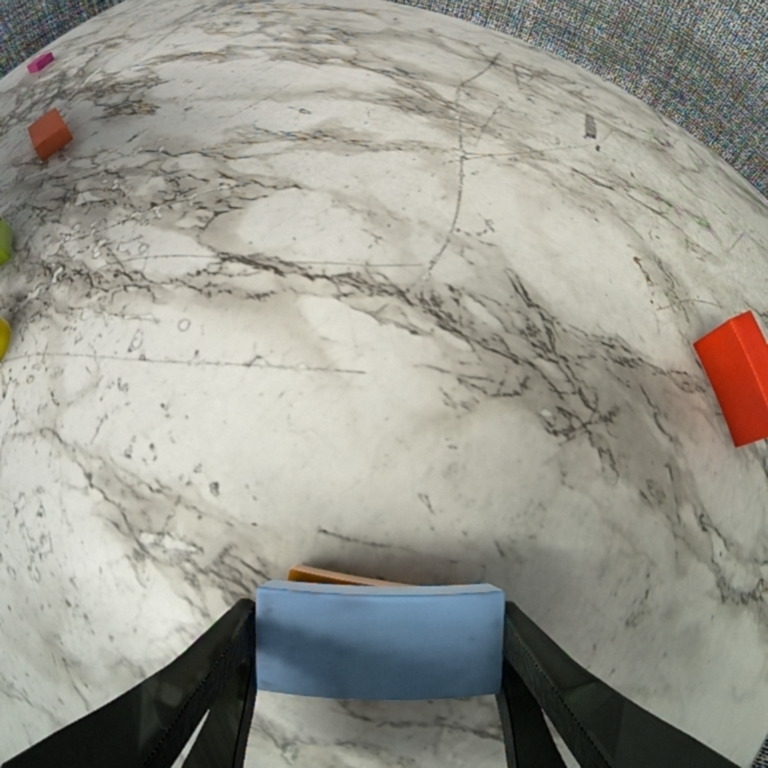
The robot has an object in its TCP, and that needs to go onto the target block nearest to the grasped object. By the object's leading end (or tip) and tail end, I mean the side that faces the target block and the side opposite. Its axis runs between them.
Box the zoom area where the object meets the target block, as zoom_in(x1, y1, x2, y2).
zoom_in(230, 390, 580, 740)
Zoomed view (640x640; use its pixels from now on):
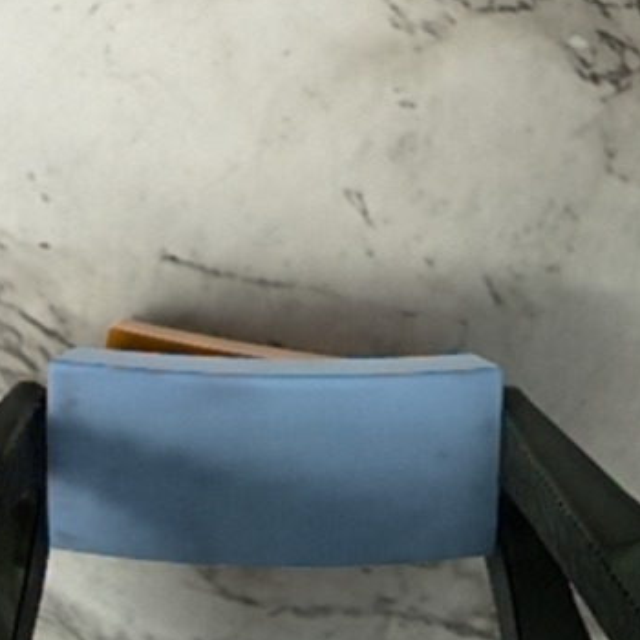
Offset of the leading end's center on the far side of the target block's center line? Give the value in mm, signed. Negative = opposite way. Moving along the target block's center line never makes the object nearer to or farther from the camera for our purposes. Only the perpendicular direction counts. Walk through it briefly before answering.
Leading end at [273, 447], target block at [272, 443]
Gap along the axis ≈ 7.8 mm
Pushed straight on, it lands at [270, 434]
Its miss has a component of 9.6 px towards the camera
Scale that way ≈ 5.72 px/mm
Offset = 9.6 / 5.72 = 1.7 mm
Answer: -1.7
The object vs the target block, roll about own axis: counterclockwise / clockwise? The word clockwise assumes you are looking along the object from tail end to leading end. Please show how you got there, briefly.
Across its leading end, its midline runs from [74, 433] to [472, 440]
Matched to the target block, that would run from [76, 405] to [469, 468]
So it's rolled about 9° counterclockwise
Answer: counterclockwise
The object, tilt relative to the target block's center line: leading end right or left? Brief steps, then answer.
Leading end at [273, 447]
10 mm back along its center line: [273, 466]
If it were straight, that would be at [278, 467]
The difference has a component of 4.7 px left
At about 7.44 px/mm, that's 4.7 / 7.44 = 0.6 mm
Its tail end leans asin(0.6 / 10) = 3° that way, so its leading end points right
Answer: right
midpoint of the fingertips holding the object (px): [274, 422]
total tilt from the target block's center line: 4°
